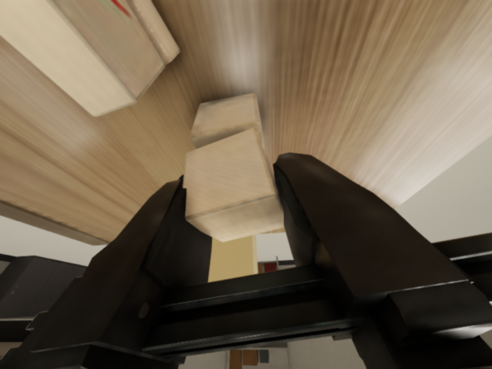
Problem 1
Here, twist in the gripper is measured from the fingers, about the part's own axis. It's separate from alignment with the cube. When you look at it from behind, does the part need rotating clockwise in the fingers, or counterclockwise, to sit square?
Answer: clockwise
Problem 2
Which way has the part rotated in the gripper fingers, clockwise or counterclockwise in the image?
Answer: Counterclockwise
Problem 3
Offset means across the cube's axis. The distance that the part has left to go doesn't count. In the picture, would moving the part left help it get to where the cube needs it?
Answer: Yes
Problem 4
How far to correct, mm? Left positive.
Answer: 0.9 mm
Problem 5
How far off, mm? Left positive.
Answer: -0.9 mm
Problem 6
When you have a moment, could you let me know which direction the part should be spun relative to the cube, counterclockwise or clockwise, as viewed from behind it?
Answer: Clockwise
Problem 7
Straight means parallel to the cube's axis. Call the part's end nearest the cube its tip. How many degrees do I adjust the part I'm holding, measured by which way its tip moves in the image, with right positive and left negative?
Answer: 6°
